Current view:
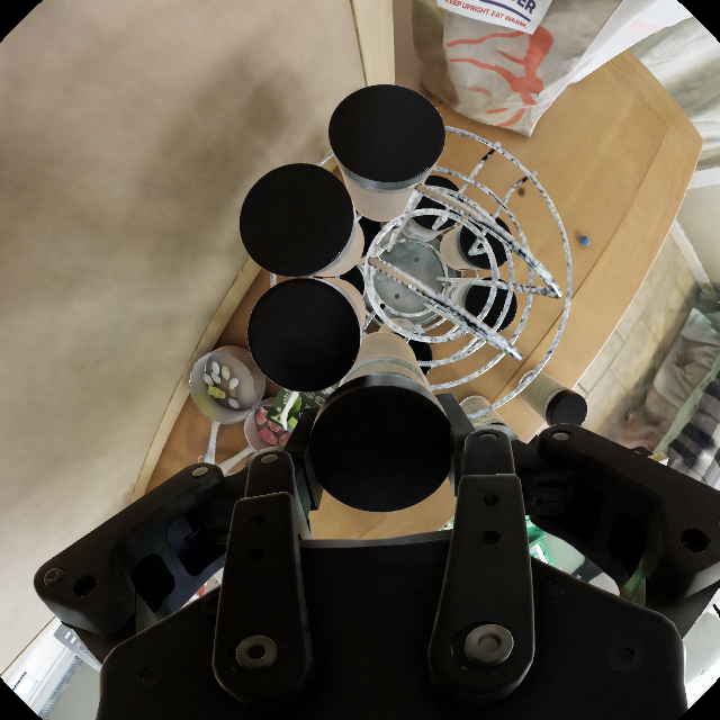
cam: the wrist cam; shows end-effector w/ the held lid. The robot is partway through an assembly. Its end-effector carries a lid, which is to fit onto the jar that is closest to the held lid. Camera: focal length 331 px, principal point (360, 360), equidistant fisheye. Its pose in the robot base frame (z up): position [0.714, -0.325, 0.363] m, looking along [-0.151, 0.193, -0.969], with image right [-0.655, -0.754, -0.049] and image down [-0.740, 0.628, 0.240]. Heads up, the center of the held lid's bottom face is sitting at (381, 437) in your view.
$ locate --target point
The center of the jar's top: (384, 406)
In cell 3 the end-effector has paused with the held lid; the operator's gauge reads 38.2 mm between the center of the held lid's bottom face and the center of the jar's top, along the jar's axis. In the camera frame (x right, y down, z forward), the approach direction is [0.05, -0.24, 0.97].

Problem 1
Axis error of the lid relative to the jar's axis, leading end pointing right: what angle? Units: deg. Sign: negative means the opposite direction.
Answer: -1
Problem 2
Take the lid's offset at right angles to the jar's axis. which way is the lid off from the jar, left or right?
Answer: left
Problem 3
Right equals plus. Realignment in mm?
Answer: 2 mm
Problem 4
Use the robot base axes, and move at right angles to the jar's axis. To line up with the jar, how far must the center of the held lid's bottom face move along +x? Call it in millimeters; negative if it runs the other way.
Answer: -4
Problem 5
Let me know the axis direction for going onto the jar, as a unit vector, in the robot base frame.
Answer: [0.00, 0.00, -1.00]
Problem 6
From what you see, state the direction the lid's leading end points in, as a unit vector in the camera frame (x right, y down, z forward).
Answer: [0.03, -0.24, 0.97]
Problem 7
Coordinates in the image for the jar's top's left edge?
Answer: (335, 408)
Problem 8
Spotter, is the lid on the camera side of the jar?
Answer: Yes
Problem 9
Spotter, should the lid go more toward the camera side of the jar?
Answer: No
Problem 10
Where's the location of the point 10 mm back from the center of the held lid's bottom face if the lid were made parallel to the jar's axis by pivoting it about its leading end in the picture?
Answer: (381, 452)
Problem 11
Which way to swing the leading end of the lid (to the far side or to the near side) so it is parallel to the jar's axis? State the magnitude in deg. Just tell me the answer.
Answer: 0°
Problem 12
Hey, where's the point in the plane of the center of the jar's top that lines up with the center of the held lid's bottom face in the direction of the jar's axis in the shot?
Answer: (380, 397)
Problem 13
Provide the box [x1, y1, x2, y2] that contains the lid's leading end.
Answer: [314, 372, 447, 491]
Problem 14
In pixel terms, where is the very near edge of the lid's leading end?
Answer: (378, 373)
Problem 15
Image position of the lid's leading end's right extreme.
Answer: (447, 433)
